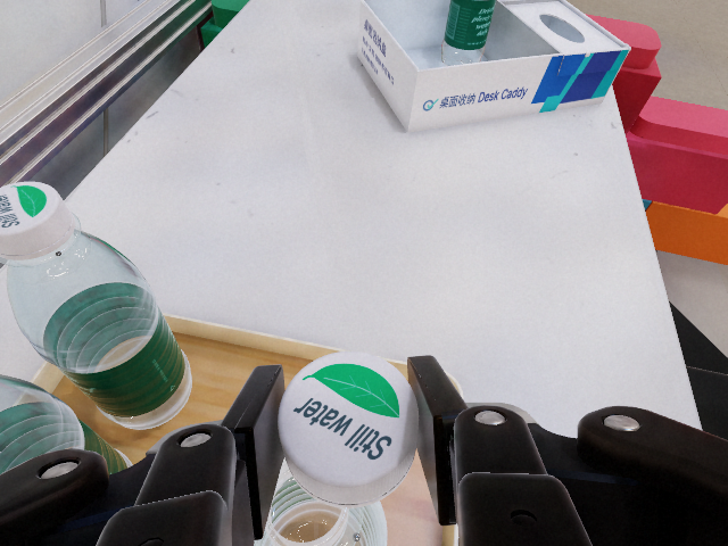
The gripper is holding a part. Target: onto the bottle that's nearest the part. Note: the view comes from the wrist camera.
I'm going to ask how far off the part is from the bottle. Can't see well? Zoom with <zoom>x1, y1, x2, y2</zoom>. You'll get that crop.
<zoom>180, 236, 490, 546</zoom>
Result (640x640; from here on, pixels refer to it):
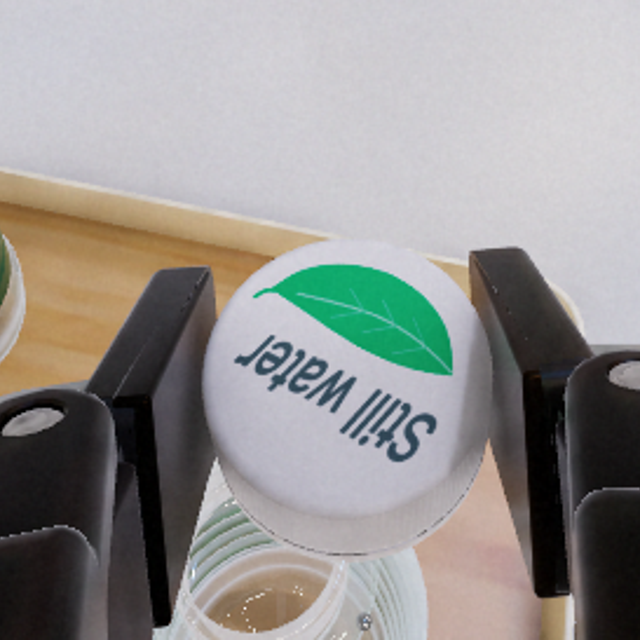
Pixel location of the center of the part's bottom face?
(351, 414)
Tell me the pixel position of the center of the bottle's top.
(257, 540)
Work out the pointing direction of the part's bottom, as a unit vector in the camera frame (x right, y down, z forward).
[0.01, 0.65, 0.76]
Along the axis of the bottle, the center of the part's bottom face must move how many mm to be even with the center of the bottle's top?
Can't tell exactly when looking along the axis: probably 23 to 38 mm. A look from the side would settle it.
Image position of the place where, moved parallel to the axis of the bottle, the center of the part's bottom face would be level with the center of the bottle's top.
(343, 472)
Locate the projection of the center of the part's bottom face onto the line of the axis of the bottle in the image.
(249, 490)
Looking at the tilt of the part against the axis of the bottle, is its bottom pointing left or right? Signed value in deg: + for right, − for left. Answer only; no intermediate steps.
4.4
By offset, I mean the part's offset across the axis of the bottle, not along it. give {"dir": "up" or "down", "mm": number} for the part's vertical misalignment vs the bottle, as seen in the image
{"dir": "up", "mm": 8.9}
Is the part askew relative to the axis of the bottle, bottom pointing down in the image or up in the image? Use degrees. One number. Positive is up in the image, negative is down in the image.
-2.5
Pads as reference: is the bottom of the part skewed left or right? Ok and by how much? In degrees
Left, 0.9°
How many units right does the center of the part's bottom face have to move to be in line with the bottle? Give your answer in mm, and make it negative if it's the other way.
-11.5
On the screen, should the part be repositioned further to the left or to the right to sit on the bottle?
It should be repositioned further to the left.
